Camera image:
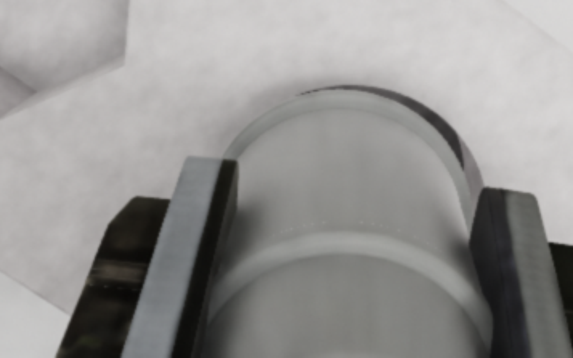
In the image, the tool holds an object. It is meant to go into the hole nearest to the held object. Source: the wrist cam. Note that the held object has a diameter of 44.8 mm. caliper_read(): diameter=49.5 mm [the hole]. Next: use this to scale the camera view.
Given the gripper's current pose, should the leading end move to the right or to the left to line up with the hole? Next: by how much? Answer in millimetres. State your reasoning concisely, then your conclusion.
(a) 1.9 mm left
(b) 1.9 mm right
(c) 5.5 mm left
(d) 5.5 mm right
Leading end at (338, 216), hole at (349, 221)
Gap along the axis ≈ 5.4 mm
Pushed straight in, it lands at (337, 205)
Its miss has a component of 10.6 px to the left
Scale that way ≈ 5.66 px/mm
Offset = 10.6 / 5.66 = 1.9 mm
So: b

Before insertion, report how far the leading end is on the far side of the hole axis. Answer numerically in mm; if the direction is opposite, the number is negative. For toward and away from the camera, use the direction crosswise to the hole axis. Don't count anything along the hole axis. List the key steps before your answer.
Leading end at (338, 216), hole at (349, 221)
Gap along the axis ≈ 5.4 mm
Pushed straight in, it lands at (337, 205)
Its miss has a component of 17.8 px nearer to the camera
Scale that way ≈ 5.39 px/mm
Offset = 17.8 / 5.39 = 3.3 mm
So: -3.3

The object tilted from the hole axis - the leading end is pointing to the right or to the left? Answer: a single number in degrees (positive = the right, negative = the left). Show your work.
Leading end at (338, 216)
30 mm back along its center line: (341, 298)
If it were straight, that would be at (345, 298)
The difference has a component of 3.3 px to the left
At about 7.42 px/mm, that's 3.3 / 7.42 = 0.4 mm
Its tail end leans asin(0.4 / 30) = 1° that way, so its leading end points to the right
So: 1

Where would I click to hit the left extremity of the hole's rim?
(210, 236)

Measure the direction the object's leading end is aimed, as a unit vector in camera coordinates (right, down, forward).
[-0.03, -0.16, 0.99]
